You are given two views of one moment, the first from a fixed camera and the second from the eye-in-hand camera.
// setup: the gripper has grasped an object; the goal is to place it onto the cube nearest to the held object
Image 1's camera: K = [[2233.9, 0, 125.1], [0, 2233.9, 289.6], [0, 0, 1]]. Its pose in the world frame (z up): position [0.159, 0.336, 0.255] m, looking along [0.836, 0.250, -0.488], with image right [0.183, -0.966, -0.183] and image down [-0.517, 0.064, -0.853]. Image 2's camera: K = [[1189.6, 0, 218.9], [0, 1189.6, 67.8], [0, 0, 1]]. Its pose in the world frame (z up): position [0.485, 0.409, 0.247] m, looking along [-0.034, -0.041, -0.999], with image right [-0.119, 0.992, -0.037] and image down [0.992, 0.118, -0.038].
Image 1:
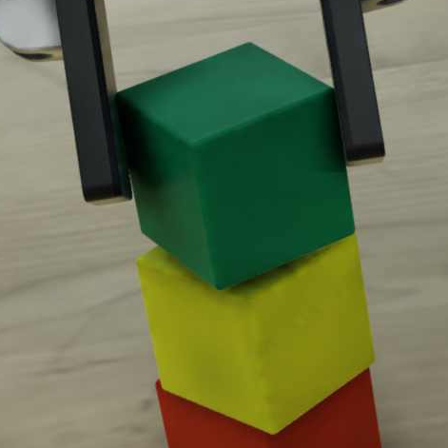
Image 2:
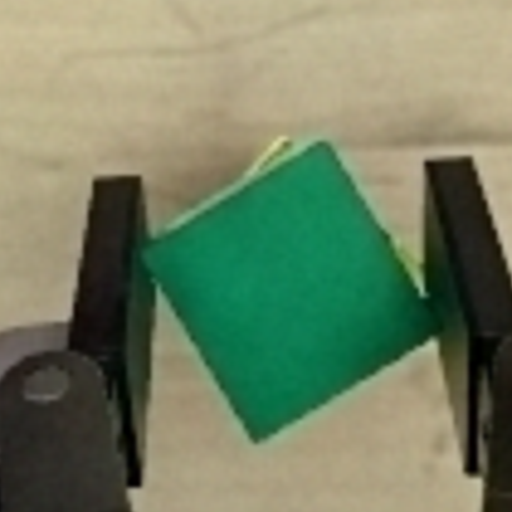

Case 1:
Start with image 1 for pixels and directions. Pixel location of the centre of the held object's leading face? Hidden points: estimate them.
[247, 234]
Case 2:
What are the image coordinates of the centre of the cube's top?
[244, 243]
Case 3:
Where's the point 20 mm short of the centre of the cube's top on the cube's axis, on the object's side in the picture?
[226, 146]
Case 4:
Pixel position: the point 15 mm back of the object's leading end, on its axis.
[234, 161]
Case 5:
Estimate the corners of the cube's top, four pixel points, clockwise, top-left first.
[132, 258], [240, 190], [358, 227], [249, 300]
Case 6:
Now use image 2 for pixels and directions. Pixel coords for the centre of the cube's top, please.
[292, 270]
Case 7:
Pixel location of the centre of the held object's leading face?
[287, 263]
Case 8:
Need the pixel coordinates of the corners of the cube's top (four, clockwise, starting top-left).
[284, 137], [427, 269], [301, 405], [159, 272]
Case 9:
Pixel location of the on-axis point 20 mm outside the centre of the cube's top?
[296, 289]
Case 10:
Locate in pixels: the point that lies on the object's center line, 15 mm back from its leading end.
[288, 276]
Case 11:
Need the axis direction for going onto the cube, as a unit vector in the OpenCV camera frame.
[0.04, 0.04, 1.00]
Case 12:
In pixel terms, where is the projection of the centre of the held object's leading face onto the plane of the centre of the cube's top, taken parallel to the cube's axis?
[287, 261]
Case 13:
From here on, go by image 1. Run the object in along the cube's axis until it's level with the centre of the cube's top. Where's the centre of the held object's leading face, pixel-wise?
[249, 246]
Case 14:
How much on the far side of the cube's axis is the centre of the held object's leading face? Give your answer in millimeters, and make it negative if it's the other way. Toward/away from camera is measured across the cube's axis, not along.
-1.6
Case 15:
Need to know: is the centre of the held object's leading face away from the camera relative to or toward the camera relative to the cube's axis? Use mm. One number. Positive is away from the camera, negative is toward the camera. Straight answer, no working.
-1.6
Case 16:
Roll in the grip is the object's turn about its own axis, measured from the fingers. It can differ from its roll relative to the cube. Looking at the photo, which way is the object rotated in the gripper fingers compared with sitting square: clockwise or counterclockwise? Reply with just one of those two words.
counterclockwise
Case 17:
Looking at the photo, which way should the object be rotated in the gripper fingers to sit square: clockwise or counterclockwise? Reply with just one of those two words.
clockwise
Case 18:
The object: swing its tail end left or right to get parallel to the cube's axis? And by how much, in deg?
0°
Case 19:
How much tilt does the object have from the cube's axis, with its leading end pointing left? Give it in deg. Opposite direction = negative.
0
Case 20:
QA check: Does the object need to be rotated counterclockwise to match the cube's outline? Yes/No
Yes
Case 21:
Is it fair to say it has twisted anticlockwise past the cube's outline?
No
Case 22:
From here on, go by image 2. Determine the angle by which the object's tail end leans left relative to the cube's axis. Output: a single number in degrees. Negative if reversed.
0
